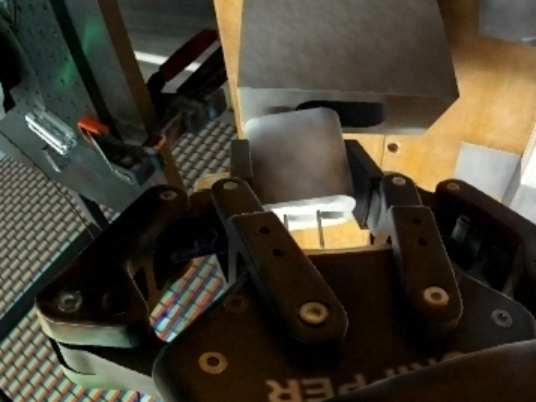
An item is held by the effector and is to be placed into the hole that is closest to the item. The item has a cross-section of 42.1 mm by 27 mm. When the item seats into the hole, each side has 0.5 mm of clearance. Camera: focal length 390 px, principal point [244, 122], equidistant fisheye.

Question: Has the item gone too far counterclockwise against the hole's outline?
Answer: Yes
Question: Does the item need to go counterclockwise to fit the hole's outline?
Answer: No
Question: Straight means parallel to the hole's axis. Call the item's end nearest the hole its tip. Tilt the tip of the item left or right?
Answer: Right
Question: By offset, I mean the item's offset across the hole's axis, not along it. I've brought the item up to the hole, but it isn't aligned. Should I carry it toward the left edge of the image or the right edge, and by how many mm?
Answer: The right edge, 23 mm
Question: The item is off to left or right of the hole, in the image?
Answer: Left
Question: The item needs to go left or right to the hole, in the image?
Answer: Right
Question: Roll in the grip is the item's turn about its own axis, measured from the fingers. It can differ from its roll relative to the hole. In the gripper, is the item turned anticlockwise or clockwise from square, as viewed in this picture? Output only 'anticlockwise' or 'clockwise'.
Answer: anticlockwise
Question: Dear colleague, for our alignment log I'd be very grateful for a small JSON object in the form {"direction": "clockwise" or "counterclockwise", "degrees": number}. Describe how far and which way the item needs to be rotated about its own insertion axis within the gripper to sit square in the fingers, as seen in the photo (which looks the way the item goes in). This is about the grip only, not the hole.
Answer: {"direction": "clockwise", "degrees": 14}
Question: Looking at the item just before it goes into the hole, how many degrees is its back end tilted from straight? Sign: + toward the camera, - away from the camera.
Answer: +15°
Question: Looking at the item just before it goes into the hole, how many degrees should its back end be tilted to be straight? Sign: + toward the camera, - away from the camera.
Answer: -15°
